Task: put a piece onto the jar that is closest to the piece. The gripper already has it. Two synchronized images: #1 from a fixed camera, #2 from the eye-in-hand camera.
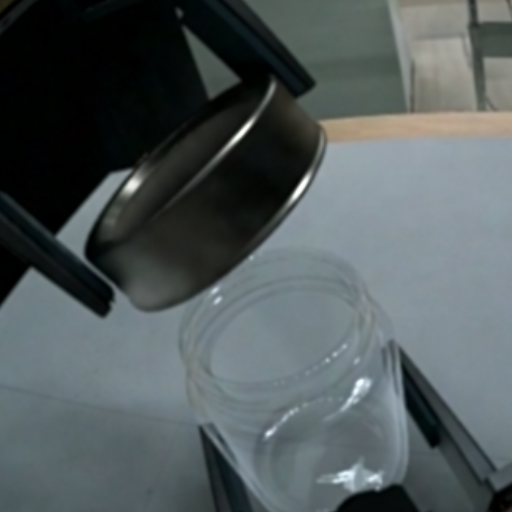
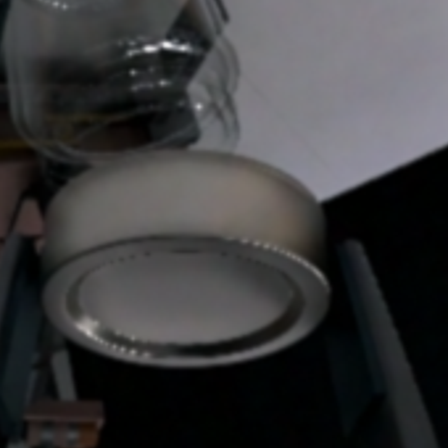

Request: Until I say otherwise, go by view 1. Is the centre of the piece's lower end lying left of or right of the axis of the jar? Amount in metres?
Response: Left, 0.0019 m

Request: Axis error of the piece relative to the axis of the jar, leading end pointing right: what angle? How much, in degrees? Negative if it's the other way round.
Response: +20.6

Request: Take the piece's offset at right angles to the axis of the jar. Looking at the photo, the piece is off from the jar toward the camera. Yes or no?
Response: No

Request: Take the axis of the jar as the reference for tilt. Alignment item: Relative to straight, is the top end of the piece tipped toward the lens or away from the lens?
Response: The top end is tipped 8.0° away from the lens.
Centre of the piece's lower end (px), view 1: [219, 208]
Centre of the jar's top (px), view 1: [268, 308]
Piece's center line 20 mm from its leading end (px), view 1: [171, 159]
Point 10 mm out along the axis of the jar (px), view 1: [258, 285]
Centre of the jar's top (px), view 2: [144, 162]
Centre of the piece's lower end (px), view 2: [184, 245]
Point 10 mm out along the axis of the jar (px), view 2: [152, 191]
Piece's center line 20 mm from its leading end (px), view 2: [185, 314]
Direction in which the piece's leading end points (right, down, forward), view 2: [-0.02, -0.78, 0.63]
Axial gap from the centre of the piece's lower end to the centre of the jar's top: 0.0318 m
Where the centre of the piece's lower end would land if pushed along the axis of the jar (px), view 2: [155, 140]
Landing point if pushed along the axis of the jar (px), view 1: [252, 287]

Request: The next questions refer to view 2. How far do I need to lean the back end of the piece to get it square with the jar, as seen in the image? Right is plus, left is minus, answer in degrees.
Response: 13.5°

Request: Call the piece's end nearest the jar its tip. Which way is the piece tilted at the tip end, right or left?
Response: Right
